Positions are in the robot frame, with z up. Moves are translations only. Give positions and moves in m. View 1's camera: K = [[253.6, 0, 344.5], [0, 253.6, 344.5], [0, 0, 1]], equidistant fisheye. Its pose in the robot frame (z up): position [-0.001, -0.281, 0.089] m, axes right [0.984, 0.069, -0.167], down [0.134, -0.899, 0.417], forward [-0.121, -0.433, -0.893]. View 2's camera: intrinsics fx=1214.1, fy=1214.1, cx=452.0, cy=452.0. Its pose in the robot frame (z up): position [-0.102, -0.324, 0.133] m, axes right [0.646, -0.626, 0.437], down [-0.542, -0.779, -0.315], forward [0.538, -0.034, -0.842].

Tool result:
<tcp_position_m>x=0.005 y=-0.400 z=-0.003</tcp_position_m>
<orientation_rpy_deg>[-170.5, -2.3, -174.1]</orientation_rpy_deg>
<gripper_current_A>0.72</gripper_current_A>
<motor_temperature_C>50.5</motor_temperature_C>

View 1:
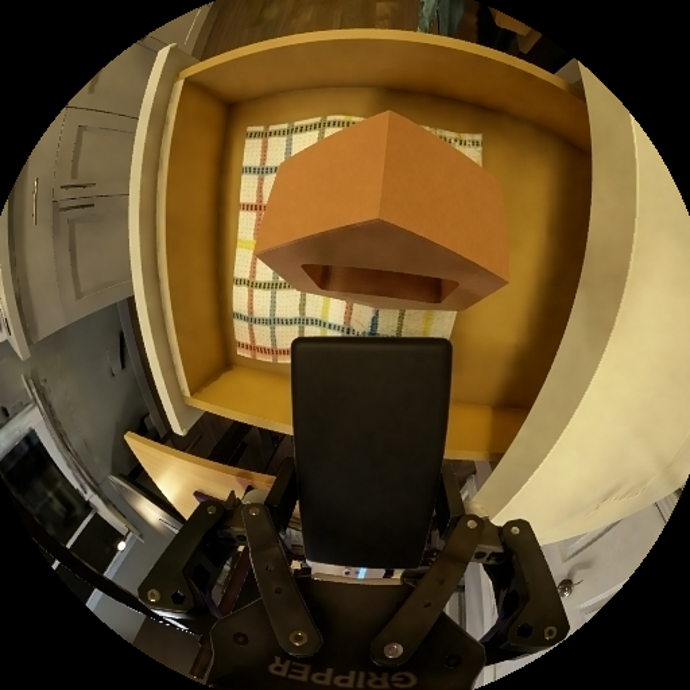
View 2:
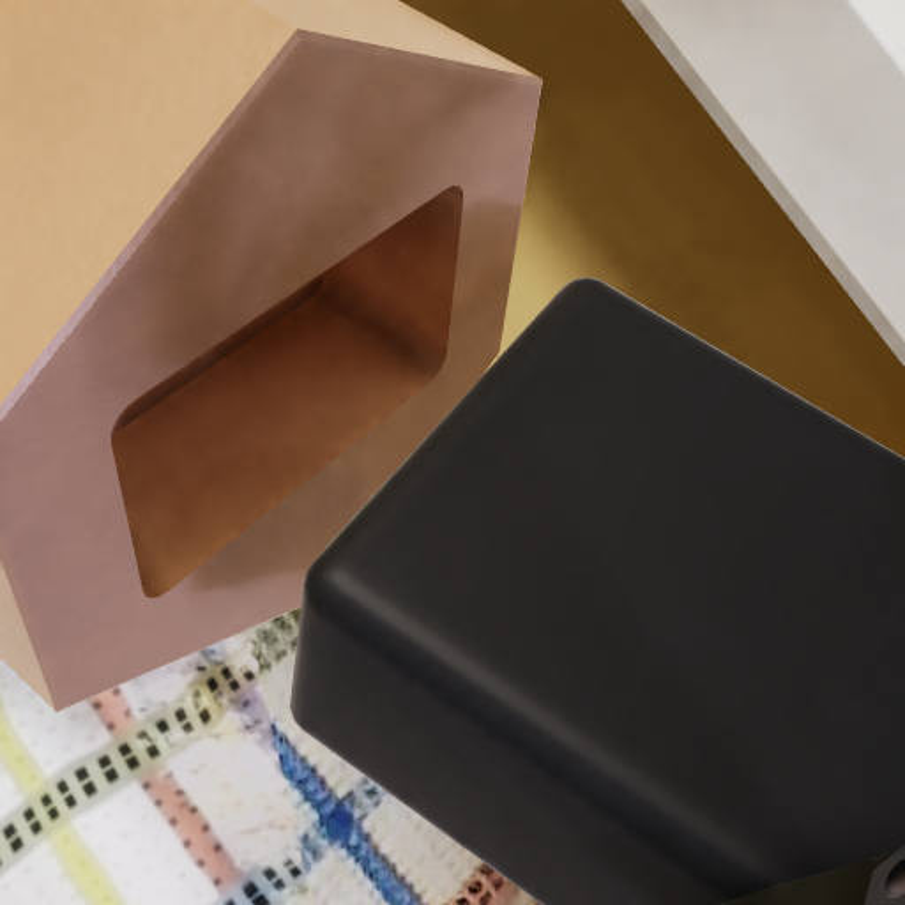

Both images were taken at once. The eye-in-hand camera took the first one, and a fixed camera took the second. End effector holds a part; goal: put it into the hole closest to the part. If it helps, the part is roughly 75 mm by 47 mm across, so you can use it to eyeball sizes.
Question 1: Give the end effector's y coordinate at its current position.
-0.400 m
